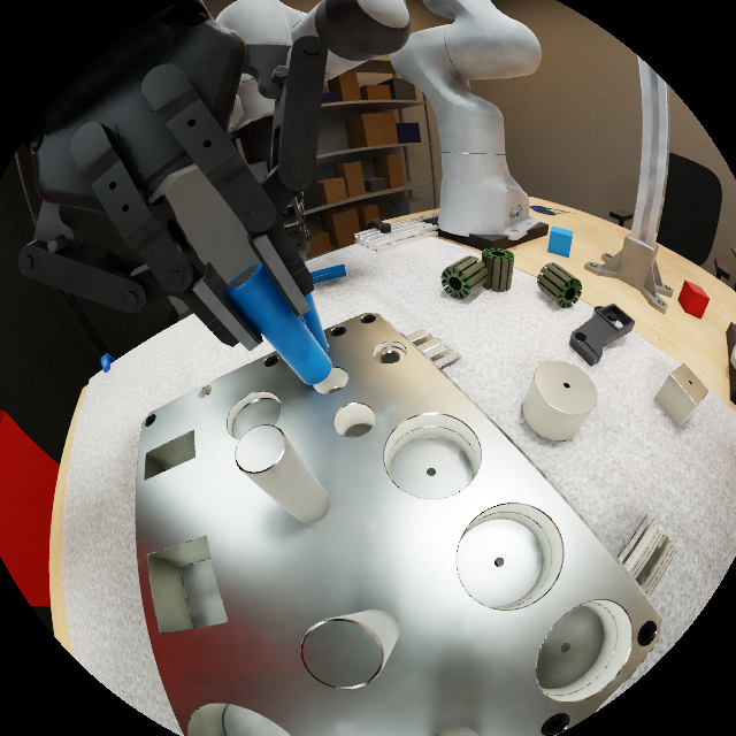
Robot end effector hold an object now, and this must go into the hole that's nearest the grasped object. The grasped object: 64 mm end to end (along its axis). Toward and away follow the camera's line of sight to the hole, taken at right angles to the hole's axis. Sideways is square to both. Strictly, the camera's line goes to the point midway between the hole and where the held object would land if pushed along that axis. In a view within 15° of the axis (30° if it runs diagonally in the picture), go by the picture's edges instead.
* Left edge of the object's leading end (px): [302, 379]
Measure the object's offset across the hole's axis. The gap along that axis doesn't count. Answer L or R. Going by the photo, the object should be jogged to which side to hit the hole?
R
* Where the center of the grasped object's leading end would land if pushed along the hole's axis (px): [318, 375]
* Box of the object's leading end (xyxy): [302, 357, 332, 385]
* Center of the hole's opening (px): [330, 379]
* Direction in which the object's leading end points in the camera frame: [0.36, 0.60, 0.72]
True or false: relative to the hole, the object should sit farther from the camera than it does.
False
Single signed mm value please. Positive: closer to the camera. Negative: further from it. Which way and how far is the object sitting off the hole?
-6.0
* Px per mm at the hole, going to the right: 1.9
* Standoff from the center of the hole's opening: 3.3 mm
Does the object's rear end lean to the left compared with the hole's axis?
Yes
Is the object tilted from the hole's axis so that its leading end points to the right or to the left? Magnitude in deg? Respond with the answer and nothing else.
14° right
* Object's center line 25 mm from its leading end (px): [292, 339]
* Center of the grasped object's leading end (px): [317, 371]
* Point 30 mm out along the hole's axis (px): [314, 333]
